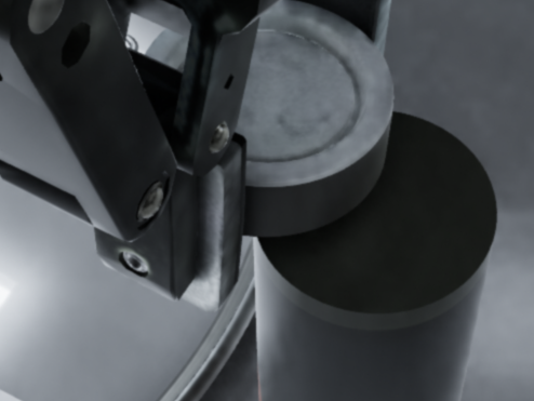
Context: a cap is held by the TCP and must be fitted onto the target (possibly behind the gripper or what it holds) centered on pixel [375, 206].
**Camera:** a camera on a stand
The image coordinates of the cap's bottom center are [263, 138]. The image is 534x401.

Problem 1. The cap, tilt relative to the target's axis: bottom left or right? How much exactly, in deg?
left, 3 degrees
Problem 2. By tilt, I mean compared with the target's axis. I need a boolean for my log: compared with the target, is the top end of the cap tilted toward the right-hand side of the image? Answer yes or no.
yes
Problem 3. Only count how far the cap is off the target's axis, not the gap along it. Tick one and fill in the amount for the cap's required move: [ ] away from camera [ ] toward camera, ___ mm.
Toward camera, 7.5 mm
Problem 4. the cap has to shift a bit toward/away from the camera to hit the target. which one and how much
toward, 7.5 mm
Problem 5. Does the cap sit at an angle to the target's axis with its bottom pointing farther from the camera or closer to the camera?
closer
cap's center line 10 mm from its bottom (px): [265, 96]
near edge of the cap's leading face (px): [257, 237]
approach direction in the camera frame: [-0.03, 0.60, 0.80]
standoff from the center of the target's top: 7.9 mm
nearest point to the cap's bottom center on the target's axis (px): [377, 179]
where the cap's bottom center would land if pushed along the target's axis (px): [263, 166]
